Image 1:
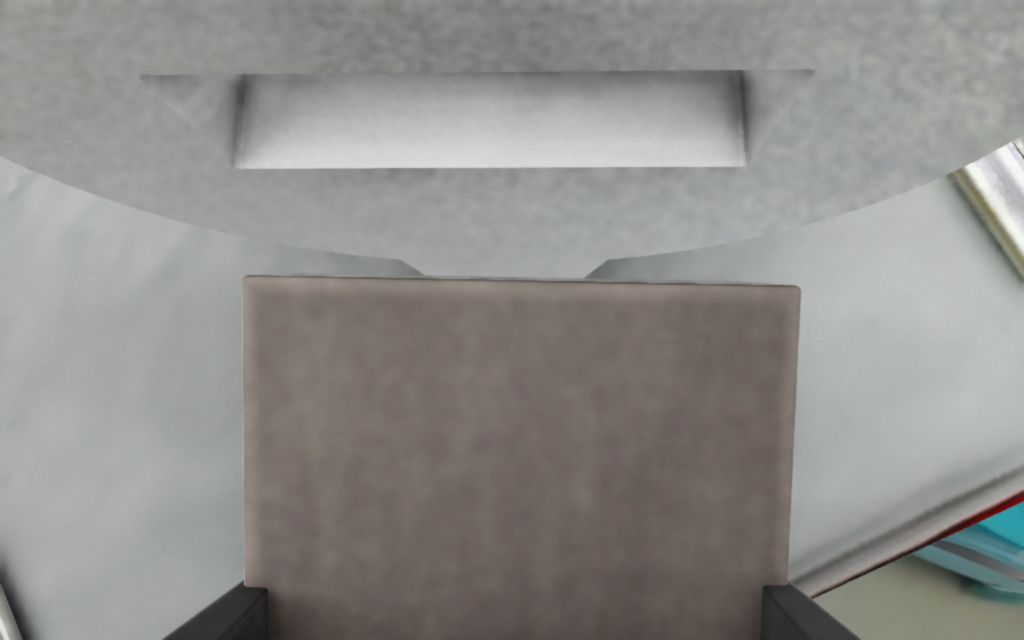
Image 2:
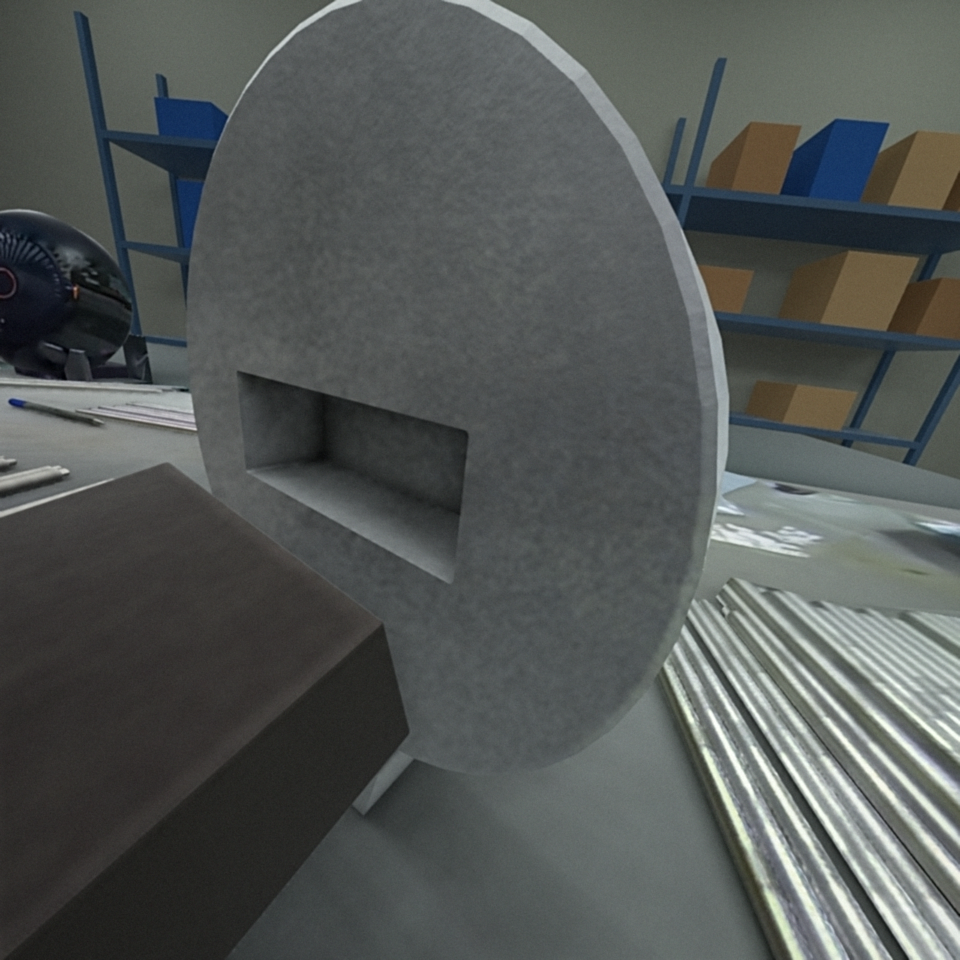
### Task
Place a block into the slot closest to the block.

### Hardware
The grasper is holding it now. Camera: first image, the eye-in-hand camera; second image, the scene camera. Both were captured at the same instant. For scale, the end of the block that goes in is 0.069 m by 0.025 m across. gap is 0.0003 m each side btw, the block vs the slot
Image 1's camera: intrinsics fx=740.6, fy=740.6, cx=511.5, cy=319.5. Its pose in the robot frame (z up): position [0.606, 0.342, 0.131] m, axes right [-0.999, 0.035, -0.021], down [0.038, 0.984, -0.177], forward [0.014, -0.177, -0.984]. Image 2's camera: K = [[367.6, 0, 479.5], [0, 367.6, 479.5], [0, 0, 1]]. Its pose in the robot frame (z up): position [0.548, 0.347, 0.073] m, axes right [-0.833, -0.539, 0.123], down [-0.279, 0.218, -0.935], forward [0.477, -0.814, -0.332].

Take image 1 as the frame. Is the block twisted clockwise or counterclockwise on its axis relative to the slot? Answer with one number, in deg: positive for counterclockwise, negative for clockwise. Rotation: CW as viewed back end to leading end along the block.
-1
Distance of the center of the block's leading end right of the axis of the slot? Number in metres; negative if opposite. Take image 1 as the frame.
0.005
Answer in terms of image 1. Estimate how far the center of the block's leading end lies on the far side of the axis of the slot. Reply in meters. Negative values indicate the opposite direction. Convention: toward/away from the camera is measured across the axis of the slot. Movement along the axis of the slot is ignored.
0.018
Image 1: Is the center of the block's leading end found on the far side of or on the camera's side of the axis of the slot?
Far side
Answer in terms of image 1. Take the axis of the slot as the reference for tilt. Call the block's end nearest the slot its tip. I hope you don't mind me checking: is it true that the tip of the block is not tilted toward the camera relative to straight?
No
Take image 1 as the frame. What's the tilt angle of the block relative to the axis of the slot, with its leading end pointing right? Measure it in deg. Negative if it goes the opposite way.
0
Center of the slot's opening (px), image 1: [480, 126]
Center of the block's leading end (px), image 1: [520, 278]
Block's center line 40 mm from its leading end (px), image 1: [515, 558]
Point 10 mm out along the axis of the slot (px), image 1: [479, 207]
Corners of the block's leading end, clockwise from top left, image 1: [239, 274], [302, 272], [744, 281], [803, 285]
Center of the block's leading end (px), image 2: [268, 572]
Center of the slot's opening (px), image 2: [324, 457]
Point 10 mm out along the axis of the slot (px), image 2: [273, 466]
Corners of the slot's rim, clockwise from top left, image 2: [236, 370], [469, 431], [452, 585], [246, 472]
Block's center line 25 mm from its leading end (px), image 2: [83, 684]
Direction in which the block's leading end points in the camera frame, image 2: [0.60, -0.43, 0.68]
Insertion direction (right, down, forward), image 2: [0.57, -0.21, 0.79]
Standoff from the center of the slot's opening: 0.014 m
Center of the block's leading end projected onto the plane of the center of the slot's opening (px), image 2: [338, 544]
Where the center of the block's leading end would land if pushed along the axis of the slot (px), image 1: [521, 181]
